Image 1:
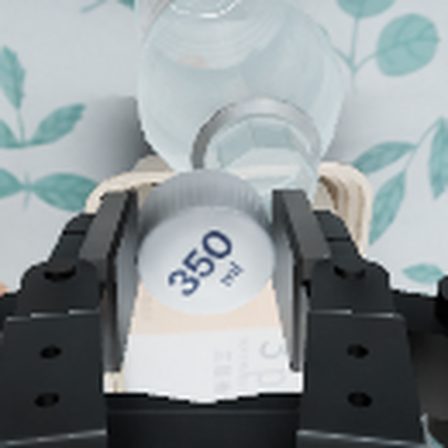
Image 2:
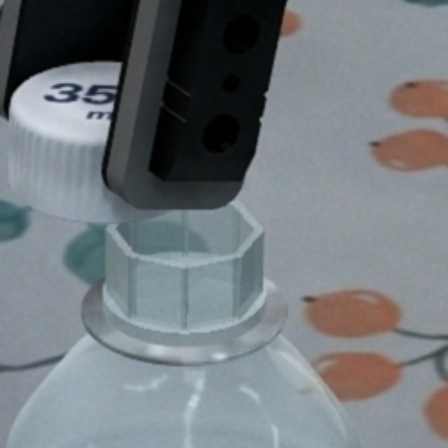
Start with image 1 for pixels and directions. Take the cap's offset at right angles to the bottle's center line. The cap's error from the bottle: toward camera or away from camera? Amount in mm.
Away from camera, 3.2 mm.

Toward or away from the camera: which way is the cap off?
Away from the camera

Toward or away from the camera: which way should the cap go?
Toward the camera

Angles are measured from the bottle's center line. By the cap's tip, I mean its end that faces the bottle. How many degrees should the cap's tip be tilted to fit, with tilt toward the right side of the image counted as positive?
-1.6°

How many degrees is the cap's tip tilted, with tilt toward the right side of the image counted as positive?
1.6°

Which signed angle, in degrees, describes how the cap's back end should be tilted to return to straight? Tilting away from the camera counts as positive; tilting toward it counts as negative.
+1.6°

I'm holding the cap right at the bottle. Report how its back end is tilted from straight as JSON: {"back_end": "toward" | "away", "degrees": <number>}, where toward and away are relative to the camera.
{"back_end": "toward", "degrees": 1.6}

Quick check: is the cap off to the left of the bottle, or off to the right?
It's off to the left.

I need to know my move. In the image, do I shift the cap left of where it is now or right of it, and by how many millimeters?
Right of it, 15.5 mm

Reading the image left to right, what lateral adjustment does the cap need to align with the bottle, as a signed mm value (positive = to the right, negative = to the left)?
+15.5 mm
